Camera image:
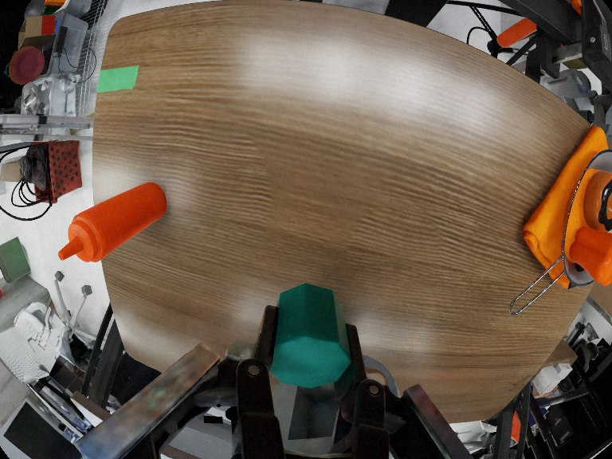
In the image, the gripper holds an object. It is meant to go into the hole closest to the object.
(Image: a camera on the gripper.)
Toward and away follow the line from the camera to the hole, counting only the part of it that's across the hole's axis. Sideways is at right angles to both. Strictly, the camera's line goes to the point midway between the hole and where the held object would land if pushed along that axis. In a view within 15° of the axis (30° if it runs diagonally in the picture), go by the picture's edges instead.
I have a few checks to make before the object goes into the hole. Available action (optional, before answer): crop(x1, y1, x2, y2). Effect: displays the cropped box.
crop(180, 239, 400, 459)
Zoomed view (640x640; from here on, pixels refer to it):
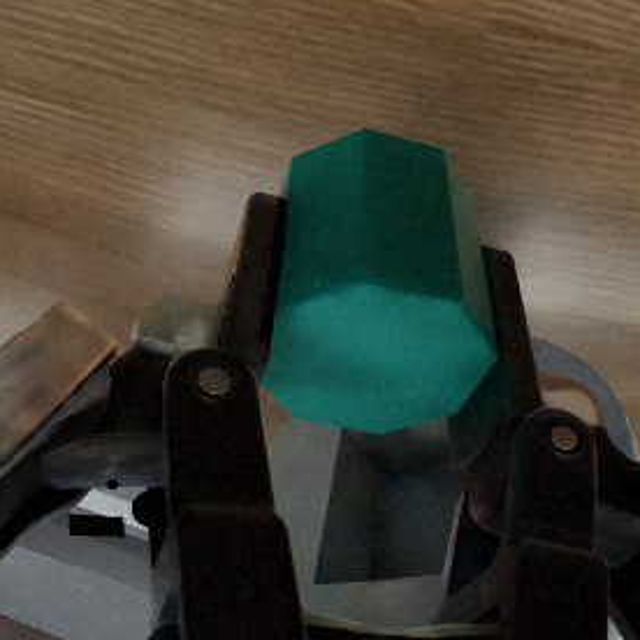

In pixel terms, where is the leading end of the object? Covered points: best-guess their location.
x=416, y=340

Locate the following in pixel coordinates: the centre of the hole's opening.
x=415, y=489

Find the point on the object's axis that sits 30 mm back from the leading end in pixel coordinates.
x=342, y=240

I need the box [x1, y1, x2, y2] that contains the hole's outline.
[312, 392, 509, 584]

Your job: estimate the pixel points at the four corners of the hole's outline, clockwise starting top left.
x=342, y=425, x=506, y=392, x=509, y=563, x=312, y=584

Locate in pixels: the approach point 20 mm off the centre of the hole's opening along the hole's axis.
x=374, y=440

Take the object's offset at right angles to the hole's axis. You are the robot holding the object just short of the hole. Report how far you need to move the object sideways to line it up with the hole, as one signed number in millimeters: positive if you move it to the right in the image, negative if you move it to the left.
-17.7 mm

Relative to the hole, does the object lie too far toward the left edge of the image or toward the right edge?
It lies too far toward the right edge.

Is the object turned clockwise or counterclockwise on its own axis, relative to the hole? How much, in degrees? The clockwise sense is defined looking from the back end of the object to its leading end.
counterclockwise, 5°

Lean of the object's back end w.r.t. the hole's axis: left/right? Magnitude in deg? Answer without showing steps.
left, 3°

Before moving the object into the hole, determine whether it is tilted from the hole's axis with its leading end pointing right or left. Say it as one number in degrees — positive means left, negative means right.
-3

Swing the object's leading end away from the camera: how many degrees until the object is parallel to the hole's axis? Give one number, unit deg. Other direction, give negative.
-3

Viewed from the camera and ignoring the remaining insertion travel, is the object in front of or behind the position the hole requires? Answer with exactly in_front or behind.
behind

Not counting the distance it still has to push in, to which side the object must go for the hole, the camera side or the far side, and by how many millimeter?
To the camera side, 6.0 mm.
